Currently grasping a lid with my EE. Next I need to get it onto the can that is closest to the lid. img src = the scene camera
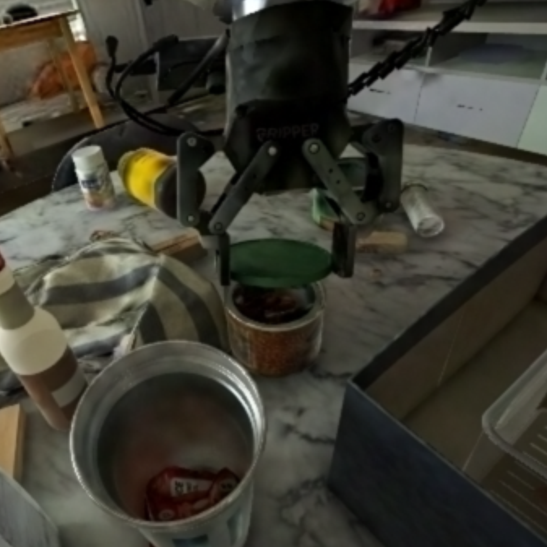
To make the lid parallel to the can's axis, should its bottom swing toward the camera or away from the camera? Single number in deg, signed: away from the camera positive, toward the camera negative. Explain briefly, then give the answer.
Bottom at (271, 263)
10 mm back along its center line: (272, 252)
If it were straight, that would be at (271, 253)
The difference has a component of 2.1 px away from the camera
At about 0.75 px/mm, that's 2.1 / 0.75 = 2.8 mm
Its top leans asin(2.8 / 10) = 16° that way, so its bottom points toward the camera
So: +16
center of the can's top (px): (272, 291)
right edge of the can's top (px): (327, 291)
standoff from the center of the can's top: 29.5 mm
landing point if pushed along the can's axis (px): (272, 291)
